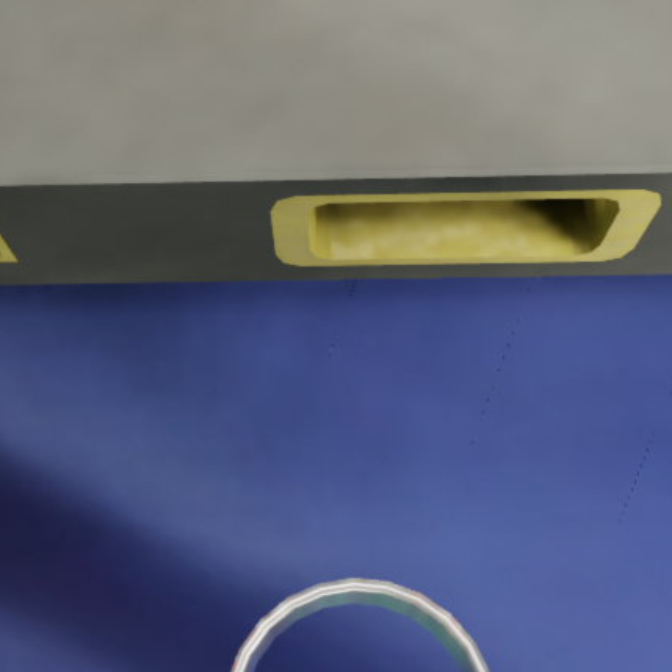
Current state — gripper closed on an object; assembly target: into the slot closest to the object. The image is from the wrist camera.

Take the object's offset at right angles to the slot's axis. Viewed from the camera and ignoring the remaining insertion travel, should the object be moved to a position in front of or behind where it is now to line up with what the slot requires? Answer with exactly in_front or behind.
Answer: behind
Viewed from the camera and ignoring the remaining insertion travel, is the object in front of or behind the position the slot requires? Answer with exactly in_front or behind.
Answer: in_front
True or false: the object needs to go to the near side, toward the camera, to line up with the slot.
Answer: False
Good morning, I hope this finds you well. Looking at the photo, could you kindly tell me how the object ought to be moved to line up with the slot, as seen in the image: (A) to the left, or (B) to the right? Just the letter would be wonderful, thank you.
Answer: B
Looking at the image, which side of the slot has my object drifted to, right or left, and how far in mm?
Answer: Left, 10.0 mm
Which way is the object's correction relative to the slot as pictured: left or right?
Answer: Right
